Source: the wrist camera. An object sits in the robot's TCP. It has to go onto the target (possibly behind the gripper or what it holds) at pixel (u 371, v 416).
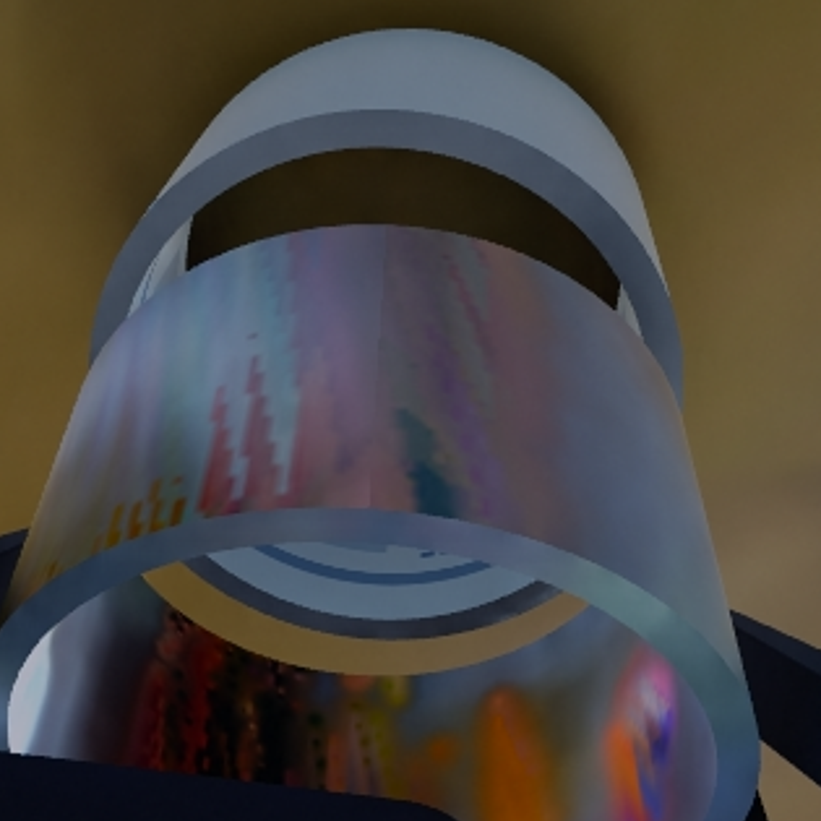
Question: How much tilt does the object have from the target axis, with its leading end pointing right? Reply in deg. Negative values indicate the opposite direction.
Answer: -4
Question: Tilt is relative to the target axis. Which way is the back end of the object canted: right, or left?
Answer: It's canted right.
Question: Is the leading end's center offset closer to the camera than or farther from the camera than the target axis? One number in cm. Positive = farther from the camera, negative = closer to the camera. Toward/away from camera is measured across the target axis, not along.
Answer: 0.6
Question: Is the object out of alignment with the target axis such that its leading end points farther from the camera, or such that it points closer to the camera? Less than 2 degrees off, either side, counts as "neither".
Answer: closer
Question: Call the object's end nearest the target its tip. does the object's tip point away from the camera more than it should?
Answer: no
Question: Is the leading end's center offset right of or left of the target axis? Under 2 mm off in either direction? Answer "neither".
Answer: neither
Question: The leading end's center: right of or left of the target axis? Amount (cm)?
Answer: right, 0.1 cm
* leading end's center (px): [366, 503]
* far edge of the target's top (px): [332, 636]
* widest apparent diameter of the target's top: 594 px
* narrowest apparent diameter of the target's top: 528 px
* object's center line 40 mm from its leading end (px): [351, 737]
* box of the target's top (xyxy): [91, 111, 684, 640]
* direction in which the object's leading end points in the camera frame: [0.12, -0.72, 0.68]
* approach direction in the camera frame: [0.18, -0.60, 0.78]
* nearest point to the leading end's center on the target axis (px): [362, 464]
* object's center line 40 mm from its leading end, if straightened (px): [331, 700]
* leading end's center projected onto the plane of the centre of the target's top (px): [375, 453]
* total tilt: 9 degrees
